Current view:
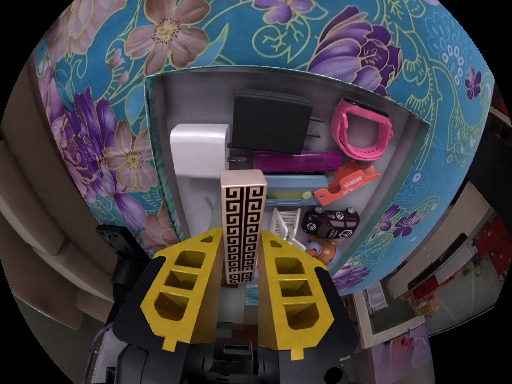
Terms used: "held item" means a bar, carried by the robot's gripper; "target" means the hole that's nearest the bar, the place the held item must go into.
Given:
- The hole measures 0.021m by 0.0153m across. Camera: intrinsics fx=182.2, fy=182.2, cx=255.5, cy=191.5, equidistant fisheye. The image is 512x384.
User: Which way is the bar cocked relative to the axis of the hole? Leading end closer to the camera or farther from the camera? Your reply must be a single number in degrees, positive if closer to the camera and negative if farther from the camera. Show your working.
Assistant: If it were straight, the bar would be seen about 23° from end-on
It's seen about 28° from end-on
Its back end leans 28 - 23 = 5° farther from the camera, so its leading end points closer to the camera
Answer: 5
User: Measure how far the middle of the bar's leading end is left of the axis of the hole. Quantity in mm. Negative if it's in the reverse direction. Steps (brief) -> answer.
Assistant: Leading end at (238, 276), hole at (224, 277)
Gap along the axis ≈ 1.6 mm
Pushed straight in, it lands at (238, 276)
Its miss has a component of 14.7 px right
Scale that way ≈ 1.41 px/mm
Offset = 14.7 / 1.41 = 10.4 mm
Answer: -10.4
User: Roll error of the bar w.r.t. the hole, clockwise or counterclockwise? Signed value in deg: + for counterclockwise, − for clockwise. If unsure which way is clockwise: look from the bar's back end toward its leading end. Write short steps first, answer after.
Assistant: Across its leading end, its midline runs from (226, 277) to (251, 274)
Matched to the hole, that would run from (226, 274) to (251, 277)
So it's rolled about 13° counterclockwise
Answer: 13
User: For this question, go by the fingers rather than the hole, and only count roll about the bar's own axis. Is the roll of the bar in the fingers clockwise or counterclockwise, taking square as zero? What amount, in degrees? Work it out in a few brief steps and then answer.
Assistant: Across its leading end, its midline runs from (226, 277) to (251, 274)
Square in the fingers, that would run from (226, 275) to (251, 276)
So it's rolled about 12° counterclockwise
Answer: counterclockwise, 12°
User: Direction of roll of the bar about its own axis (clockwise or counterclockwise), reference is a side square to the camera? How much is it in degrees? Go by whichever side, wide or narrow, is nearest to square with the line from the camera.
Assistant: counterclockwise, 10°
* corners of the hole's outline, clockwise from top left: (211, 266), (239, 269), (237, 288), (207, 285)
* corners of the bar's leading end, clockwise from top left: (225, 269), (249, 267), (252, 282), (227, 285)
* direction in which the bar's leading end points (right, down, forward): [-0.08, 0.82, 0.57]
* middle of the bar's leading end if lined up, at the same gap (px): (223, 276)
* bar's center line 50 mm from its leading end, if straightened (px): (239, 235)
